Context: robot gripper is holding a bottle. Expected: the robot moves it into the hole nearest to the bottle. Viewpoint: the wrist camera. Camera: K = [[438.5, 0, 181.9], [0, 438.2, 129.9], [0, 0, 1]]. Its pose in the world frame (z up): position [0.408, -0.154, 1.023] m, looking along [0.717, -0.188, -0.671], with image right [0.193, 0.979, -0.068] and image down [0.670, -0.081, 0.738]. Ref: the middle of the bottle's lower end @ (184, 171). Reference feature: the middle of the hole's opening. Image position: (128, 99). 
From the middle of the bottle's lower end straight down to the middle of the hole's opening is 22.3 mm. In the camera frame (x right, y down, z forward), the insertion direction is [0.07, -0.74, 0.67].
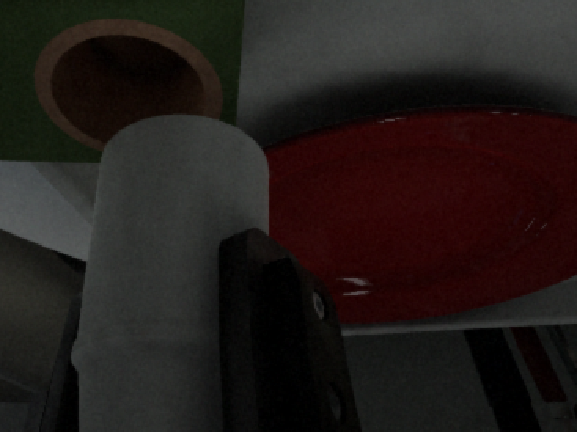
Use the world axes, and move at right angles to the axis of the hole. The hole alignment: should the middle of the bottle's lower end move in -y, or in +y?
-y
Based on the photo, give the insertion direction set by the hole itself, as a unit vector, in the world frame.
[0.00, 0.00, -1.00]
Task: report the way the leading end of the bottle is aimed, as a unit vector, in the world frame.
[0.01, -0.01, -1.00]
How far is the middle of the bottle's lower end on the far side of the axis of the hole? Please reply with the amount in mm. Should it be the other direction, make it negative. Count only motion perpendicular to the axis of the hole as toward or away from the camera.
+2
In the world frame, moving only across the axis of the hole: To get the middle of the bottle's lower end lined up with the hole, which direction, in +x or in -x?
-x
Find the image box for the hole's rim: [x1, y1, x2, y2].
[50, 34, 206, 149]
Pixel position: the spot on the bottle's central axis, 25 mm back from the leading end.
(178, 256)
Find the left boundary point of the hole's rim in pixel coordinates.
(51, 87)
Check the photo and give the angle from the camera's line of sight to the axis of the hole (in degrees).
45
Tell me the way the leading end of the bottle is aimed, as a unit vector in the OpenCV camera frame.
[0.06, -0.73, 0.68]
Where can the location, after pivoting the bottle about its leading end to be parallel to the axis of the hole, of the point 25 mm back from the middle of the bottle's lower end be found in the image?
(177, 256)
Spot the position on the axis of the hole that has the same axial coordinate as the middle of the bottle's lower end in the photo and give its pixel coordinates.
(116, 156)
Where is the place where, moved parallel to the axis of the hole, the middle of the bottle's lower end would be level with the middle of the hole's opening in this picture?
(188, 113)
